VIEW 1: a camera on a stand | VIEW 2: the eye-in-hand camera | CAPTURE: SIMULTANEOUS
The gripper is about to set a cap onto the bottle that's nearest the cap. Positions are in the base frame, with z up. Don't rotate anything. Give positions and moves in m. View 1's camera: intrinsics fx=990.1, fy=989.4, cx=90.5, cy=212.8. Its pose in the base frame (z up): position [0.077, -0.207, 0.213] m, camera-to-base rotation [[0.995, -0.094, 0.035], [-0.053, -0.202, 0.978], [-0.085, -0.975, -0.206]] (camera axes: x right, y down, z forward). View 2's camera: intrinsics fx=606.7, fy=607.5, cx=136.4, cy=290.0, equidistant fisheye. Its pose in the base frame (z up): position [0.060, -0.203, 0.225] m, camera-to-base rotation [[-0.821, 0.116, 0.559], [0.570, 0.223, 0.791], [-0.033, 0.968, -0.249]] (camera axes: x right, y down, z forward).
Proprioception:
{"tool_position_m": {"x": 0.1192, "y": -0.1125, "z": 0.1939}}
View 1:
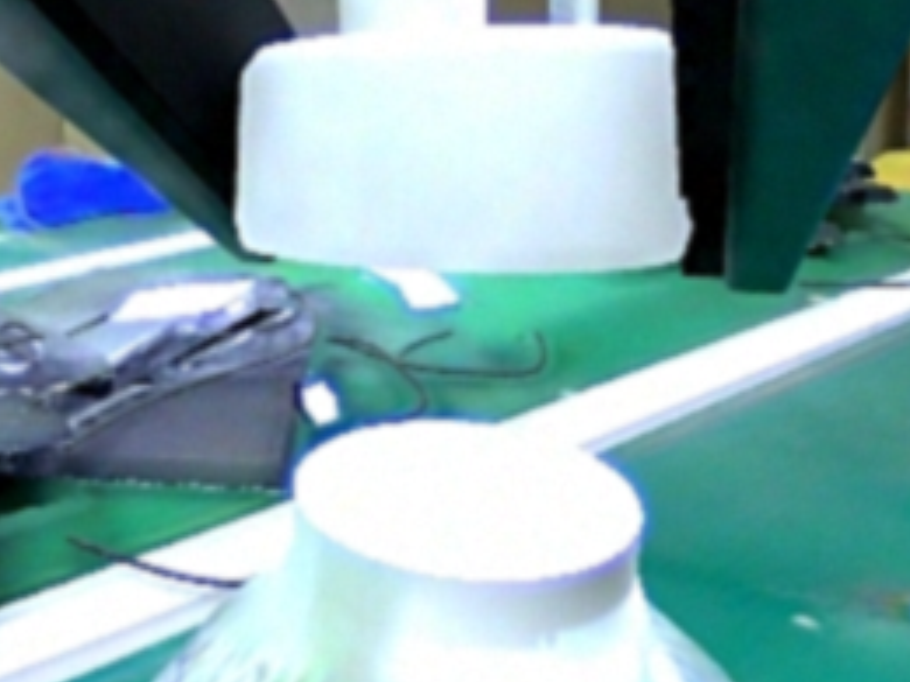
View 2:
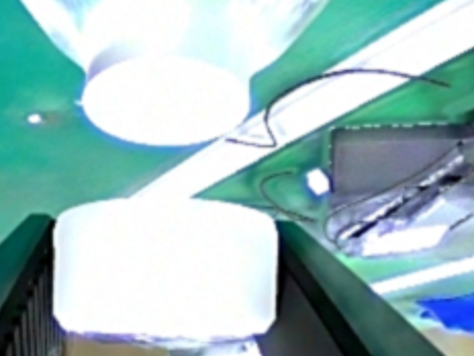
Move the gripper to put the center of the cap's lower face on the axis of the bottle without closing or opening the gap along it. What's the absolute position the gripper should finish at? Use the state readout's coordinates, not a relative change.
{"x": 0.1208, "y": -0.1106, "z": 0.1939}
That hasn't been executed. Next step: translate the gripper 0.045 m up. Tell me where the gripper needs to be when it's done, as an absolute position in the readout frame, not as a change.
{"x": 0.1192, "y": -0.1125, "z": 0.2389}
